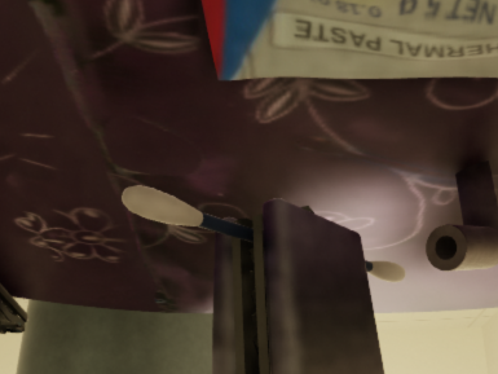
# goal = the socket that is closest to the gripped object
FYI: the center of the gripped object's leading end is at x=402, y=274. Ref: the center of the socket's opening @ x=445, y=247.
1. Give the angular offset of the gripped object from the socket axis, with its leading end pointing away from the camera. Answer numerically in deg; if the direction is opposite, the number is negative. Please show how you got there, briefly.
If it were straight, the gripped object would be seen about 32° from end-on
It's seen about 30° from end-on
Its rear end leans 32 - 30 = 2° closer to the camera, so its leading end points farther from the camera
So: 2
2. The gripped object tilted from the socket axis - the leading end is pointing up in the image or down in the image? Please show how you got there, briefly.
Leading end at x=402, y=274
50 mm back along its center line: x=262, y=237
If it were straight, that would be at x=250, y=277
The difference has a component of 40.5 px up in the image
At about 5.56 px/mm, that's 40.5 / 5.56 = 7.3 mm
Its rear end leans asin(7.3 / 50) = 8° that way, so its leading end points down in the image
So: down
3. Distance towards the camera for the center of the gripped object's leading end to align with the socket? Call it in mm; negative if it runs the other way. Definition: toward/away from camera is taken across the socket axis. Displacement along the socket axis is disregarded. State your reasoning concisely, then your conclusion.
Leading end at x=402, y=274, socket at x=445, y=247
Gap along the axis ≈ 16.6 mm
Pushed straight in, it lands at x=435, y=273
Its miss has a component of 10.3 px farther from the camera
Scale that way ≈ 3.4 px/mm
Offset = 10.3 / 3.4 = 3.0 mm
So: 3.0
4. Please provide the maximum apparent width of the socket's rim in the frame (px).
25
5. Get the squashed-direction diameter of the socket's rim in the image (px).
21
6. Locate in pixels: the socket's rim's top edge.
x=445, y=235
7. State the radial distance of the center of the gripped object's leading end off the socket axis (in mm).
7.2
